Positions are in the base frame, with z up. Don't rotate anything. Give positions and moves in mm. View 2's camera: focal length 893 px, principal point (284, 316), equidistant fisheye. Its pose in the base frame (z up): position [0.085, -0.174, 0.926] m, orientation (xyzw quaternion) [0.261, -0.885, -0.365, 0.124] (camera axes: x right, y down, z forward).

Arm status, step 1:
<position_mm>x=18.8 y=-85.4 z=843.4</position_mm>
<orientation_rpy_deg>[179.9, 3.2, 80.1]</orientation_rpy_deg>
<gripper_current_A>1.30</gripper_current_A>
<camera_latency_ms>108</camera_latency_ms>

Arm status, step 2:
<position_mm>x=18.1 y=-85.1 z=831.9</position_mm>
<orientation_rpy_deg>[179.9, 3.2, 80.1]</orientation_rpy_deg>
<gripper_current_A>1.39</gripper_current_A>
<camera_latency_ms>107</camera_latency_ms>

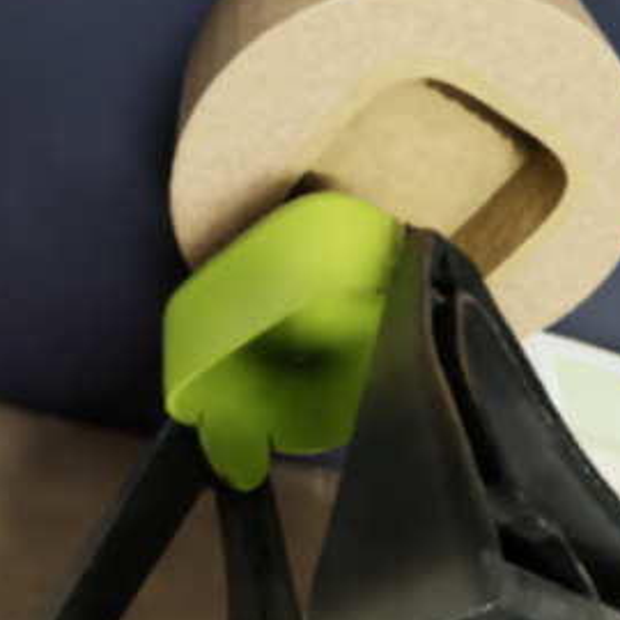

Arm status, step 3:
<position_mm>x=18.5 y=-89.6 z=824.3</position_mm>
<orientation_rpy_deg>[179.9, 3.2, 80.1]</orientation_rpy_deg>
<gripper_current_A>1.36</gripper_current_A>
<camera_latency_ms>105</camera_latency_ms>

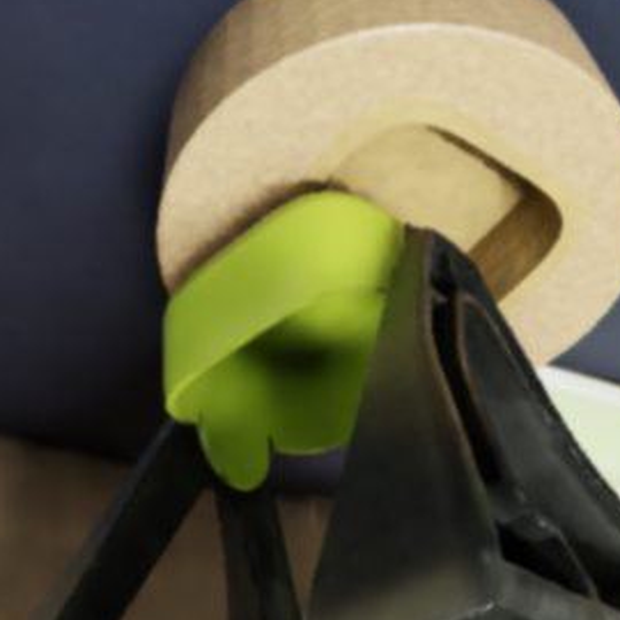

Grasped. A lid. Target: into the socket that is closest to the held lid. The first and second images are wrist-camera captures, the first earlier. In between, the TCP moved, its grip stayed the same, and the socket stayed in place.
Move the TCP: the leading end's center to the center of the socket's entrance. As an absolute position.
x=3.8 y=-101.1 z=820.5

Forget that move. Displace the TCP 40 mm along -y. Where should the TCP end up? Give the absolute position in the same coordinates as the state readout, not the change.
x=18.5 y=-129.6 z=824.3
